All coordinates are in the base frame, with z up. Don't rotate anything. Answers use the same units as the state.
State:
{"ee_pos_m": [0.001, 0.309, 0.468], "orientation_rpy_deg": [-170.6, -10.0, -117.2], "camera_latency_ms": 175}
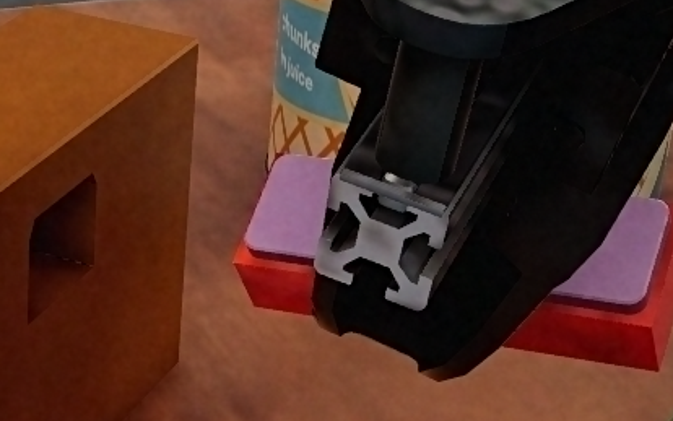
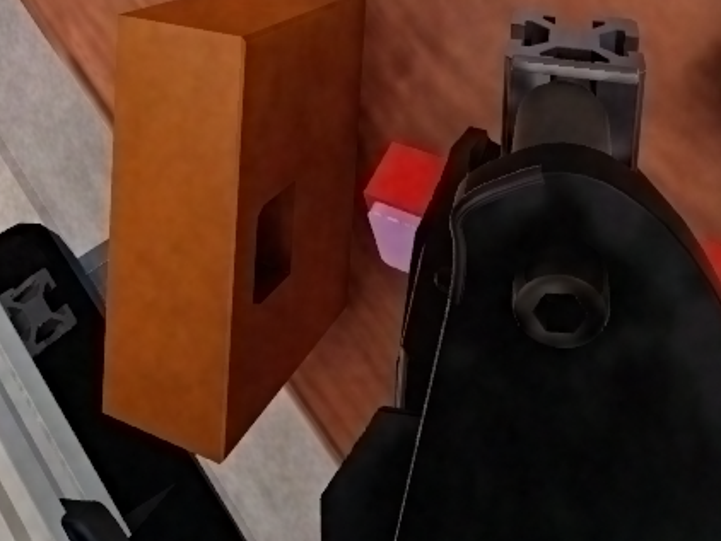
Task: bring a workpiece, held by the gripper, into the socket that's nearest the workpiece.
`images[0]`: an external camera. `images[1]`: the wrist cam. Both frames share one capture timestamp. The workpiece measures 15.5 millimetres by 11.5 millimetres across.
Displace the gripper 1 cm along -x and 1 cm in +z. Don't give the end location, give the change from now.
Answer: [-0.010, 0.000, 0.010]
